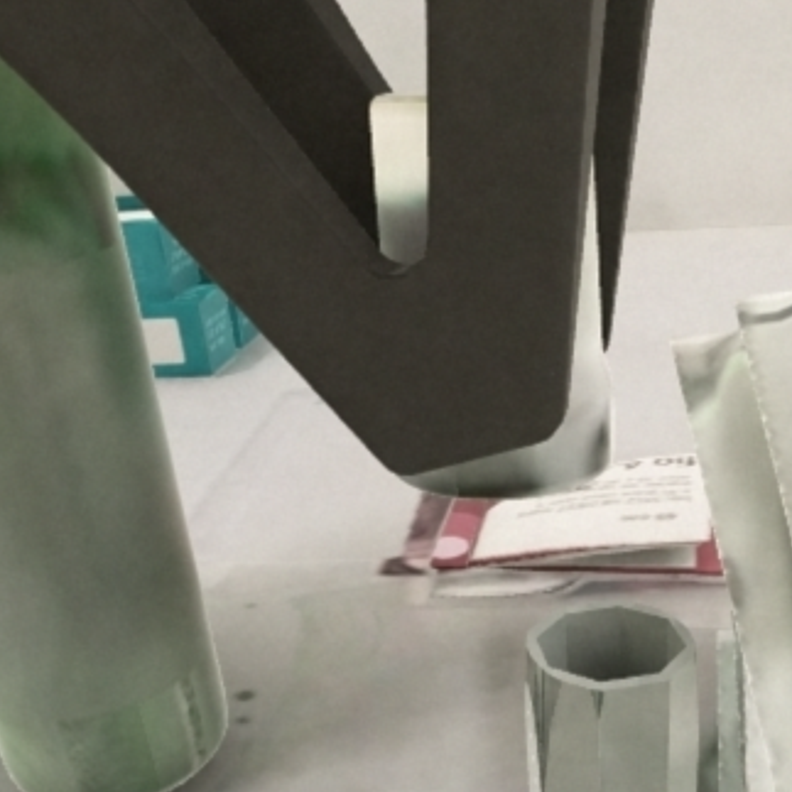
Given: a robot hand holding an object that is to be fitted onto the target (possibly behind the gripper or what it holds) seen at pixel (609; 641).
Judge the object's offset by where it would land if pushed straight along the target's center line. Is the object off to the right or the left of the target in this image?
The left

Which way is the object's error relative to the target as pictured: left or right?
Left

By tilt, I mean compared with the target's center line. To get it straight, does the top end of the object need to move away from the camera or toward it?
Toward

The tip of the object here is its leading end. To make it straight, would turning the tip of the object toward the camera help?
No

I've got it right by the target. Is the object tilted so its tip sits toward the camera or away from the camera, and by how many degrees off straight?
Tip toward the camera, 2.0°

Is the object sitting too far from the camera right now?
Yes

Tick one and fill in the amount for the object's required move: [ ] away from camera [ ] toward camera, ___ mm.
Toward camera, 1.0 mm

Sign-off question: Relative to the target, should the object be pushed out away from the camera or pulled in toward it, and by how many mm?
In toward the camera, 1.0 mm
